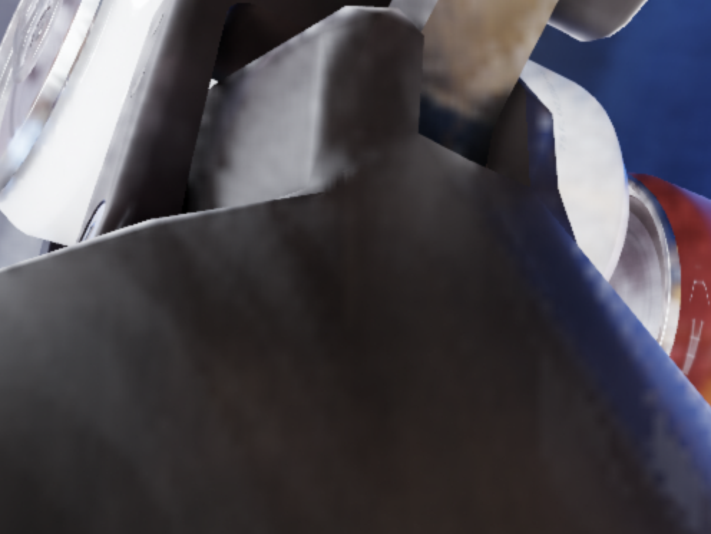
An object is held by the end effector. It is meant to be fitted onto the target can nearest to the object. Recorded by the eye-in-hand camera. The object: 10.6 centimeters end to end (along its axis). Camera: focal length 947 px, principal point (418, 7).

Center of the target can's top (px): (566, 300)
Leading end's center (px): (544, 224)
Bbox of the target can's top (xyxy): [482, 166, 669, 449]
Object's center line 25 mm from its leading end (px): (449, 187)
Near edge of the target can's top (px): (663, 339)
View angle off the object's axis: 50°
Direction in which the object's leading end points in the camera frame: [0.79, 0.39, 0.47]
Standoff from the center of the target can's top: 2.5 mm
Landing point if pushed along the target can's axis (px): (554, 228)
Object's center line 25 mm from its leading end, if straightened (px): (444, 188)
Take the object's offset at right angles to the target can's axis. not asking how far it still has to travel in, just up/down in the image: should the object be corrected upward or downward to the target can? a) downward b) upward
a
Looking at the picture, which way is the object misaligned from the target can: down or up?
Up
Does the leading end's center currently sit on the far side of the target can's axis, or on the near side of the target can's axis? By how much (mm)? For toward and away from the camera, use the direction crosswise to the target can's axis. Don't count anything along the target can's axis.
10.1 mm to the far side
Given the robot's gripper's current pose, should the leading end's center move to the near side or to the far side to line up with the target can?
Near side
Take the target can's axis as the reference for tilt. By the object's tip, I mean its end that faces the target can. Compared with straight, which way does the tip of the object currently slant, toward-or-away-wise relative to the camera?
Away from the camera
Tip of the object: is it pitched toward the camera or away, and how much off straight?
Away, 4°
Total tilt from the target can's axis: 4°
